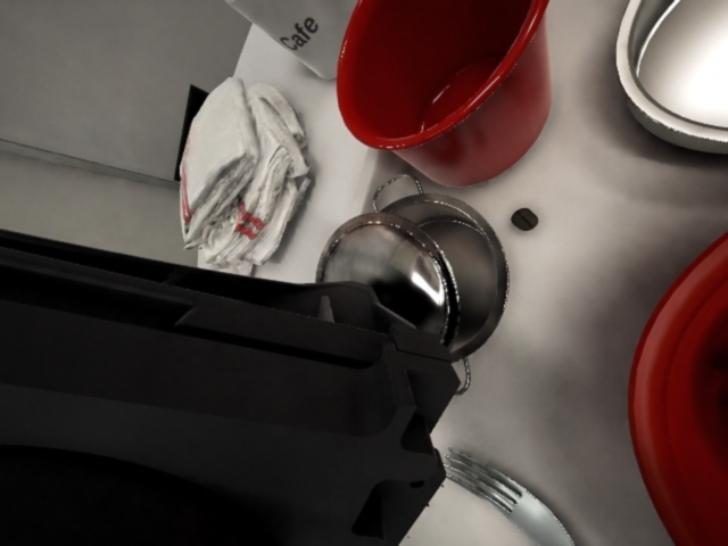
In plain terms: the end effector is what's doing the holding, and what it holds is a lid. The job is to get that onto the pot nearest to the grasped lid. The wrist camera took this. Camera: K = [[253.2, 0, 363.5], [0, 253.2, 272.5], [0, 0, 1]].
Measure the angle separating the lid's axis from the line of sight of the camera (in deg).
37

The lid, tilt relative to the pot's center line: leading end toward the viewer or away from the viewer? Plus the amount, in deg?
1° away

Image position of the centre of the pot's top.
x=412, y=279

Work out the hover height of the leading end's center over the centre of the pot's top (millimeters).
15

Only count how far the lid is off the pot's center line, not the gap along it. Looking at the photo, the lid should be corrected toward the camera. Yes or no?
Yes

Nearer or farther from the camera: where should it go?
nearer

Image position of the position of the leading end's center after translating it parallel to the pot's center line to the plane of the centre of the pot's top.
x=389, y=297

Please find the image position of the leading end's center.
x=374, y=299

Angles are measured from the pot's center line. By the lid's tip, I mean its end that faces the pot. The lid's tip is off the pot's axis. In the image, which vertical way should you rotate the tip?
Down

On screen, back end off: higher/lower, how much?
Lower, 7°

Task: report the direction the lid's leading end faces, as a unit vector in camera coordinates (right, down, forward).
[0.60, -0.10, 0.79]
